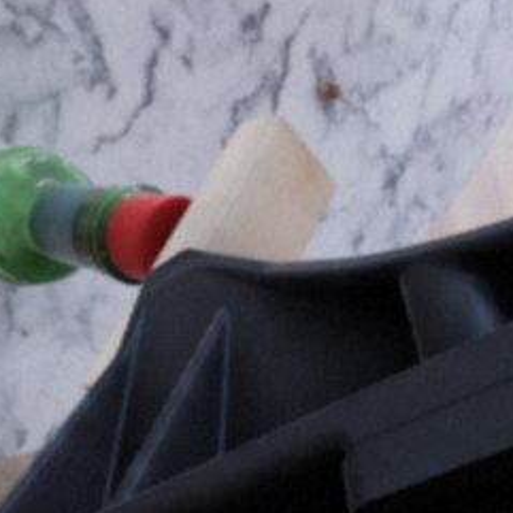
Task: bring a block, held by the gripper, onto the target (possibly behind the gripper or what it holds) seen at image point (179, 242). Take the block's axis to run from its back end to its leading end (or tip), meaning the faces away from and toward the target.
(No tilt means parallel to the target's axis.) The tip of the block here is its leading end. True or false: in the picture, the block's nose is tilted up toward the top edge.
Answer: False
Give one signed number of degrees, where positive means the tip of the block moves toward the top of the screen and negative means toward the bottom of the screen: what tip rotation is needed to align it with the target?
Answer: 9
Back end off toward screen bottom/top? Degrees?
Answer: Toward screen top, 9°
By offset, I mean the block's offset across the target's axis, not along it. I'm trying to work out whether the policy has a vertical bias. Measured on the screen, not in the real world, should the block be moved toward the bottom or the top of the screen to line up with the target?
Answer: Top
